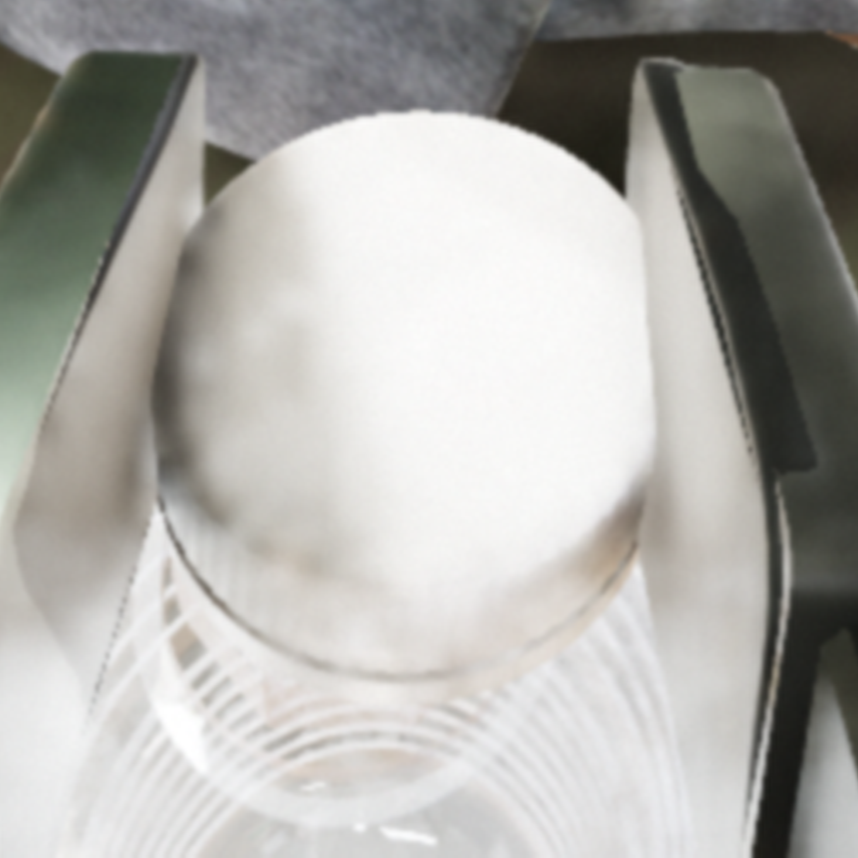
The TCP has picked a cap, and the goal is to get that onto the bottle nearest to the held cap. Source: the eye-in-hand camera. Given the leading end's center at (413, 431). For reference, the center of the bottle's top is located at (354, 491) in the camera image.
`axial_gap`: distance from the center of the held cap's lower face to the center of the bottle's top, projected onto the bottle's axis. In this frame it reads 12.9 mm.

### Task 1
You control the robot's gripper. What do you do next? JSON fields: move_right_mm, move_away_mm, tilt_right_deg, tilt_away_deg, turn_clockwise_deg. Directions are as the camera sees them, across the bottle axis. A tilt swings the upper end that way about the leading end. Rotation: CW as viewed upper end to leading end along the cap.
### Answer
{"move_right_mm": -3.5, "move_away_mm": 2.1, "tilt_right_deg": 0, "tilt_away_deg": -5, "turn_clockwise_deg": 0}
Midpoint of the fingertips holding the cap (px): (424, 211)
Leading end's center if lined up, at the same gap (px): (353, 396)
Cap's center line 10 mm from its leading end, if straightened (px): (417, 344)
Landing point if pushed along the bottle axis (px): (409, 524)
